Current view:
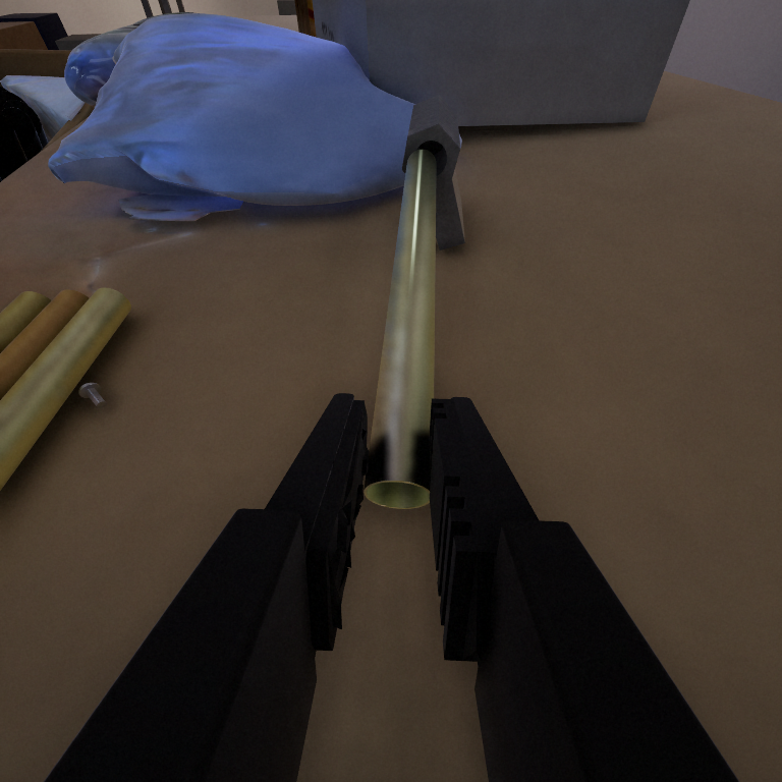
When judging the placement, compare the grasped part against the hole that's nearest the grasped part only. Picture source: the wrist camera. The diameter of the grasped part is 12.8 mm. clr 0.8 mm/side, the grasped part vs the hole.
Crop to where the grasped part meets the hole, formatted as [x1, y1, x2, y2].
[370, 110, 480, 220]
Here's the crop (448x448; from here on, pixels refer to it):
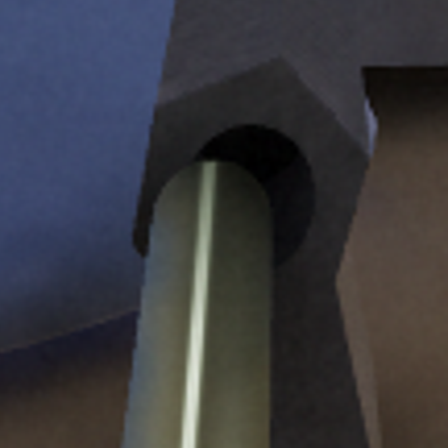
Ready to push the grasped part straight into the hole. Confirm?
No. Tilt the grasped part's tail end 2.9° to the near side, pivoting on its leading end. Shift the grasped part 3.6 mm right and 1.7 mm to the near side. Then push it straight in.
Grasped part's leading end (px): [211, 227]
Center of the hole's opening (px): [247, 203]
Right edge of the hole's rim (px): [315, 206]
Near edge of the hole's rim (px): [253, 124]
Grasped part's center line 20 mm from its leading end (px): [205, 310]
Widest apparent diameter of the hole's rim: 153 px
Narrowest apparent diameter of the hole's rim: 134 px
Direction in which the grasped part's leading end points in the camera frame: [0.08, -0.78, 0.62]
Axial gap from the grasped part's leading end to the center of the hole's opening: 2.3 mm
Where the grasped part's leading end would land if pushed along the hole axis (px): [212, 219]
